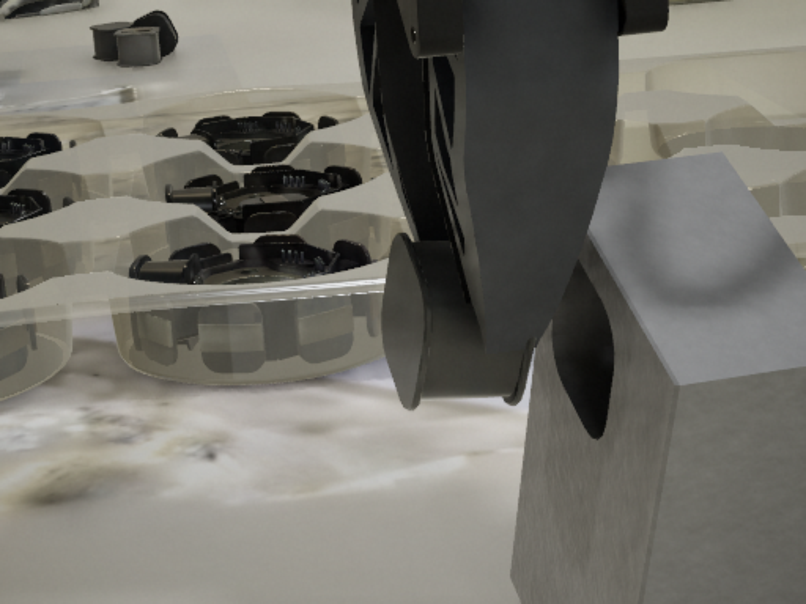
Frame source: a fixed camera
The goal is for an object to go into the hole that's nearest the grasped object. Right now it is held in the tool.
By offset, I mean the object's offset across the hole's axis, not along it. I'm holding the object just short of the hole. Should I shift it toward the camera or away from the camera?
I should shift it away from the camera.
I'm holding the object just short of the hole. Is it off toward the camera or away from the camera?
It's off toward the camera.
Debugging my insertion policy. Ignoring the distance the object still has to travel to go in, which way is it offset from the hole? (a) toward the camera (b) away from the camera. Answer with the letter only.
a
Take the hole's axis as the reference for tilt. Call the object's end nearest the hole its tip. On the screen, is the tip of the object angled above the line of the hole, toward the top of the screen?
No
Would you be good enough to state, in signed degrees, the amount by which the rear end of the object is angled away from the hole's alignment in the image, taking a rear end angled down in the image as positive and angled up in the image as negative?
-6°
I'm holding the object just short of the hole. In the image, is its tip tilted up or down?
Down
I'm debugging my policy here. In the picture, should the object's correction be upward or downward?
Downward
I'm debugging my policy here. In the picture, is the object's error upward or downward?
Upward
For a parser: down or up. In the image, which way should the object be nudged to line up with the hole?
down
